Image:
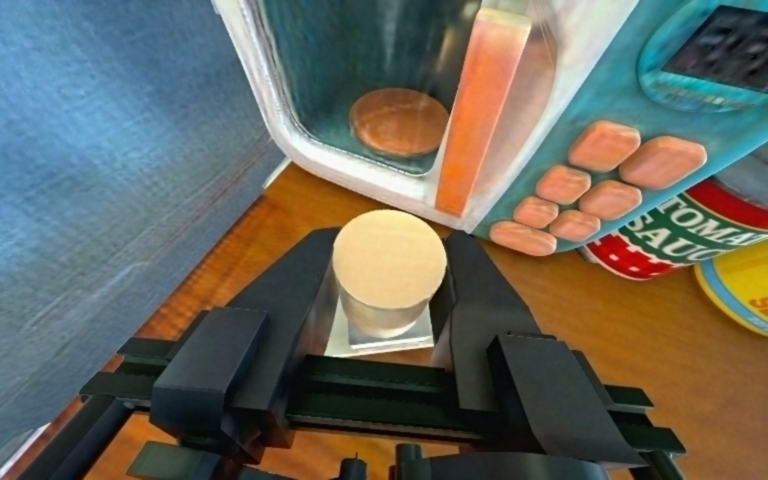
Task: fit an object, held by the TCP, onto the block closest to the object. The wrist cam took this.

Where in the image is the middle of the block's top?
(386, 300)
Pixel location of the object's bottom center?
(382, 294)
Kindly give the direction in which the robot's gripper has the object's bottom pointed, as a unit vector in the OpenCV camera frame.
[-0.07, 0.56, 0.83]
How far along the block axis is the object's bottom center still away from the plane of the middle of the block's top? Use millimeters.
Can't tell exactly when looking along the axis: roughly 0 to 10 mm. A look from the side would settle it.
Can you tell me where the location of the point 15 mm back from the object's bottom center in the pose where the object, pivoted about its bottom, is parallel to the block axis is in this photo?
(384, 281)
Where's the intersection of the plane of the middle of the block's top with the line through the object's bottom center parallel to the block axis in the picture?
(381, 300)
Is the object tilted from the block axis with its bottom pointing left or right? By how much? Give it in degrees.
0.8 deg left
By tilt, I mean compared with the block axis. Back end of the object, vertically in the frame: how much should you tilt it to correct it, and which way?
5.3°, down
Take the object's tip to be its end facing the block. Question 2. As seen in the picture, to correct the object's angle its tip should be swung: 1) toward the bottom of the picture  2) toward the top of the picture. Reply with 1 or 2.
2
